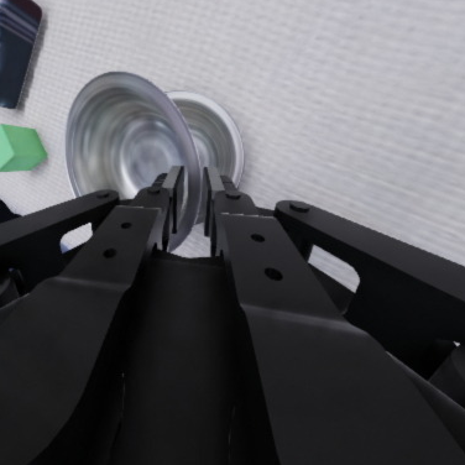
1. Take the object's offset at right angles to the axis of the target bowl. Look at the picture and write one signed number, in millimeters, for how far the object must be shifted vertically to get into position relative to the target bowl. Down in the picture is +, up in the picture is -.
-2 mm
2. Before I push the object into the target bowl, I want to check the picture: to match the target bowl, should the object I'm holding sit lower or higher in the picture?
higher
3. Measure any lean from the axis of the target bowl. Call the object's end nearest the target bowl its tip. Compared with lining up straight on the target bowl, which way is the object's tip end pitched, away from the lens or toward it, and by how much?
Toward the lens, 16°
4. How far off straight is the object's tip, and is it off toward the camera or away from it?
16°, toward the camera
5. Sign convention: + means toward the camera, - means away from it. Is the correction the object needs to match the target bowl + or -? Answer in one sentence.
The correction is +.
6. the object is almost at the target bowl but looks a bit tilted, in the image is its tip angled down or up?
its tip is angled up.
